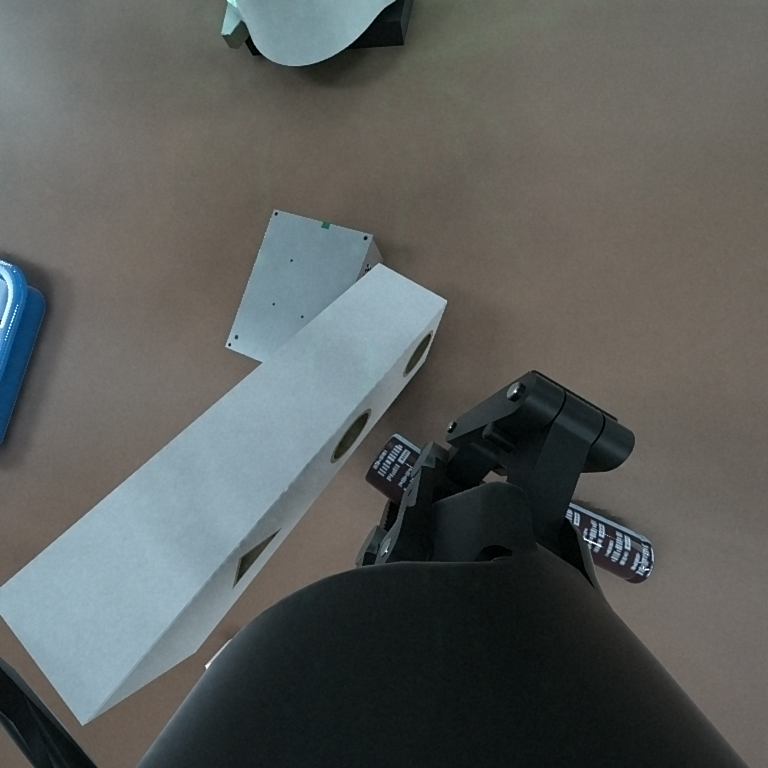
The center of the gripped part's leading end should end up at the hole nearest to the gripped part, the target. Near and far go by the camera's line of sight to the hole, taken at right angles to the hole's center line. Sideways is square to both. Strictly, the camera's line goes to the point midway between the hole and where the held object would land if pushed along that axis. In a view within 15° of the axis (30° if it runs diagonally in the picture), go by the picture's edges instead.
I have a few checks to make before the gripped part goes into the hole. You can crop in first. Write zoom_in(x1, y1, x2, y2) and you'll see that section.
zoom_in(290, 360, 430, 500)
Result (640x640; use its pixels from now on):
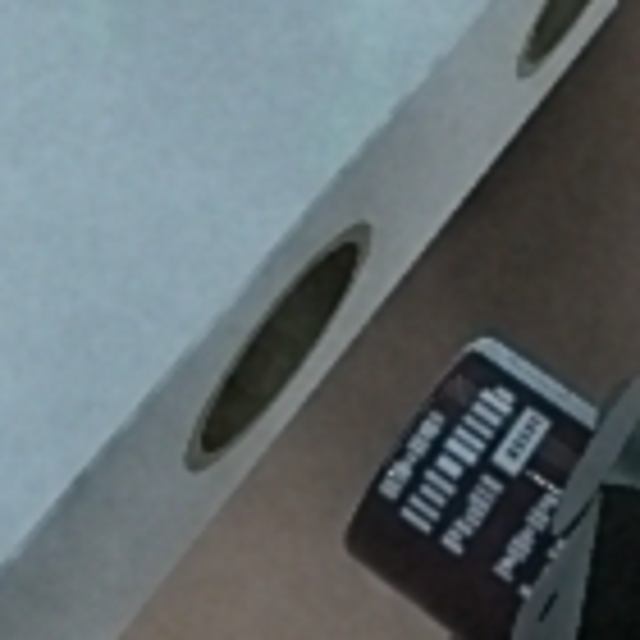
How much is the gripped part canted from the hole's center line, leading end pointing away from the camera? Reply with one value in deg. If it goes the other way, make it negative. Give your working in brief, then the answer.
If it were straight, the gripped part would be seen about 85° from end-on
It's seen about 84° from end-on
Its back end leans 85 - 84 = 1° towards the camera, so its leading end points away from the camera
=> 1
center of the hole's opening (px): (283, 346)
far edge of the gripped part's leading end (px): (422, 446)
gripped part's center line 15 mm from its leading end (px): (509, 509)
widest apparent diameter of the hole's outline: 258 px
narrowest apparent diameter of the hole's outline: 53 px
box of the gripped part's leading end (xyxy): [336, 334, 483, 547]
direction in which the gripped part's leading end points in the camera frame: [-0.82, -0.53, 0.23]
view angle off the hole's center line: 78°
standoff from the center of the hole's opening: 21.6 mm
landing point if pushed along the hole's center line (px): (280, 342)
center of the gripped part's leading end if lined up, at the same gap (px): (413, 441)
